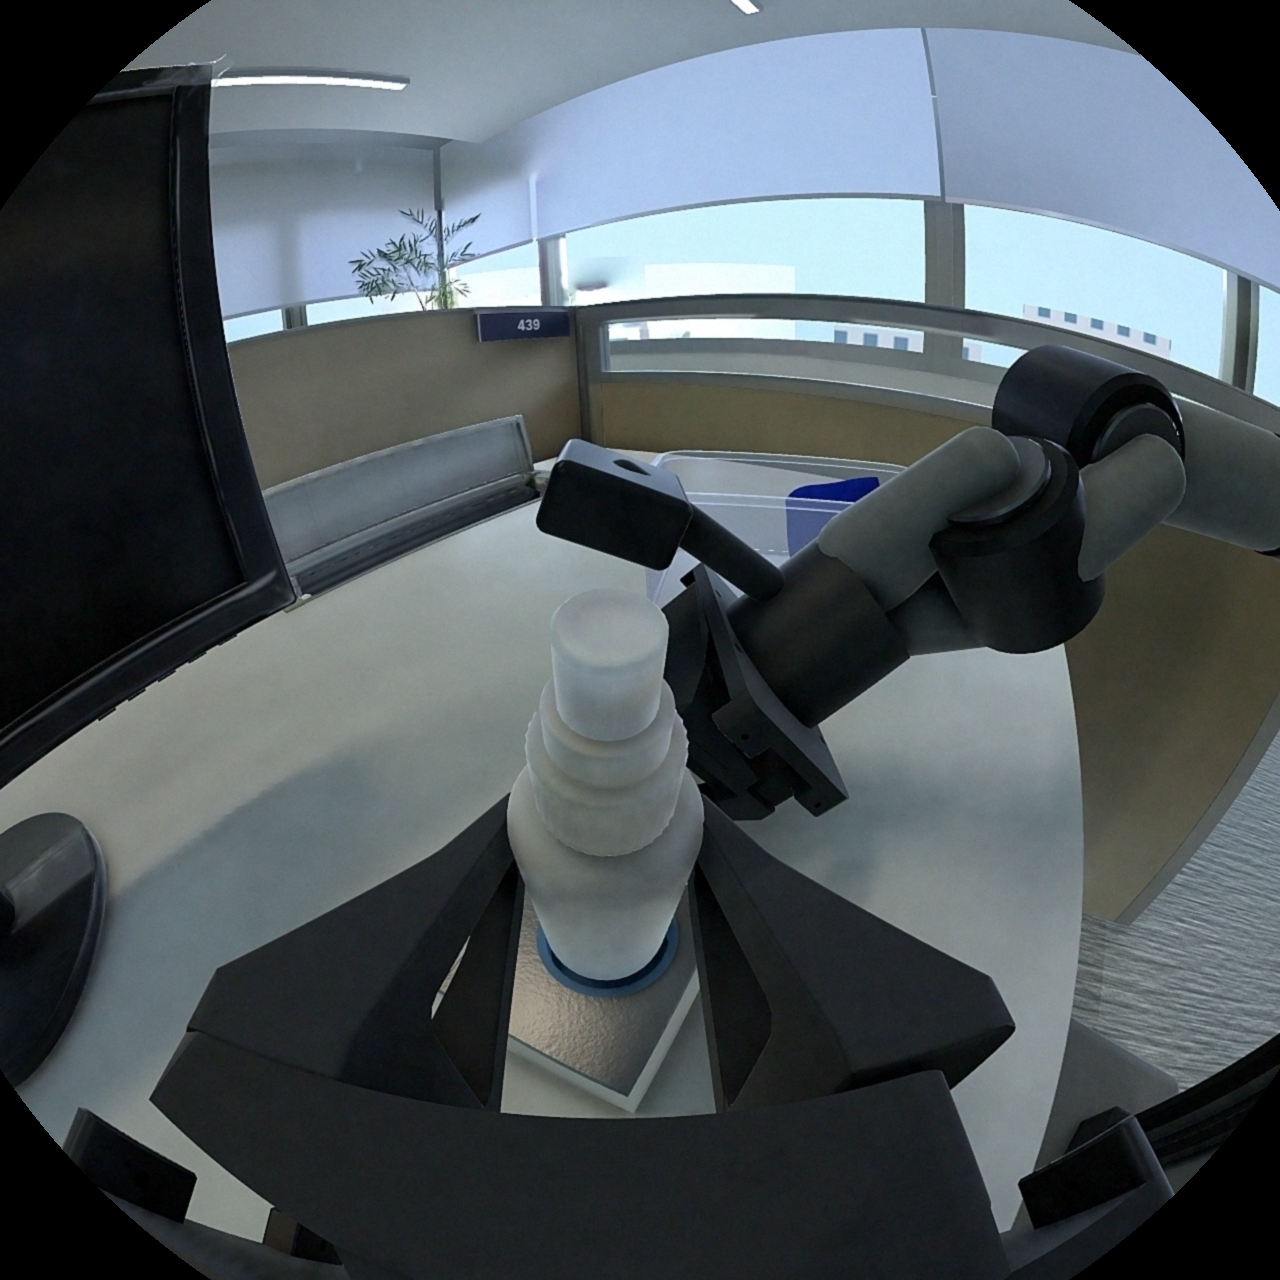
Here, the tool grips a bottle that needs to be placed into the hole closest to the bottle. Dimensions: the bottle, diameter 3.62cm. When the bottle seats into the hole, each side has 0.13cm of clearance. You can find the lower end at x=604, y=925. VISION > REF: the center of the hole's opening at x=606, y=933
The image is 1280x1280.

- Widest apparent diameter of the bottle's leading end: 118 px
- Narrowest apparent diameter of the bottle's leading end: 107 px
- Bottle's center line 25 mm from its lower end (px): x=604, y=900
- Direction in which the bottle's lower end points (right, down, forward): [-0.06, 0.72, 0.69]
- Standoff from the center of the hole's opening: 5.7 mm
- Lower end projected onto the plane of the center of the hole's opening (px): x=606, y=933
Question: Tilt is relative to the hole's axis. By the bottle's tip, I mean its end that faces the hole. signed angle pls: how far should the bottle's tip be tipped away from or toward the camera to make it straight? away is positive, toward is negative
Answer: -14°
